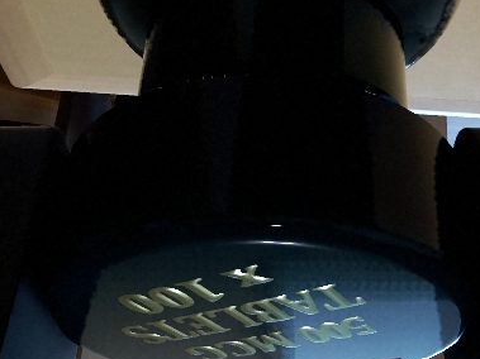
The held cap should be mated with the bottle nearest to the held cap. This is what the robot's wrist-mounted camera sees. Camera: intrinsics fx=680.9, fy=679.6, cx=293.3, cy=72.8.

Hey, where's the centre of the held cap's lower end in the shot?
[266, 191]

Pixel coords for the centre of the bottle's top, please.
[272, 130]

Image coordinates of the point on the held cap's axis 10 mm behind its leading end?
[262, 285]

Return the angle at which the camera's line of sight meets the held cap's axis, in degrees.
60°

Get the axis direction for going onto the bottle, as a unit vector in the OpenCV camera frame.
[0.02, -0.87, 0.49]

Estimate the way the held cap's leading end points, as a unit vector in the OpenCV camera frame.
[0.01, -0.77, 0.64]

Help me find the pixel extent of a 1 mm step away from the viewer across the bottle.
3.7

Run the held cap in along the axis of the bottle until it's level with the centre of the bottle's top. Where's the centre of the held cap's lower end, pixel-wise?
[269, 121]

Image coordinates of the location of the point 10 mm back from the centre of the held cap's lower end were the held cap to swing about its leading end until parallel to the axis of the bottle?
[261, 290]

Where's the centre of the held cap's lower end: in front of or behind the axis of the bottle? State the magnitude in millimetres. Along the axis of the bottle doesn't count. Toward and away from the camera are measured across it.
In front, 2.3 mm

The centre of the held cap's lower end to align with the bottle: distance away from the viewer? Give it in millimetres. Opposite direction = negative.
+2.3

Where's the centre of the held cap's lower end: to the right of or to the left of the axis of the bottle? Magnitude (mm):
Left, 0.4 mm

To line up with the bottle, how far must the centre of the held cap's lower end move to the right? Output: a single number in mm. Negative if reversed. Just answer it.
+0.4

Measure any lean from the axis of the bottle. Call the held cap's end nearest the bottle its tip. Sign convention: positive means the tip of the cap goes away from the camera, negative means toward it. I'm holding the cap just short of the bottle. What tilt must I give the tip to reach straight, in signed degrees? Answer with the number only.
-10

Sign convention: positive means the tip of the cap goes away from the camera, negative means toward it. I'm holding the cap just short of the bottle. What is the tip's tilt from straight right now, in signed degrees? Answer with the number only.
10

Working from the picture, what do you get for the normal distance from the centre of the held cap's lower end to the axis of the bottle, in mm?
2.3 mm
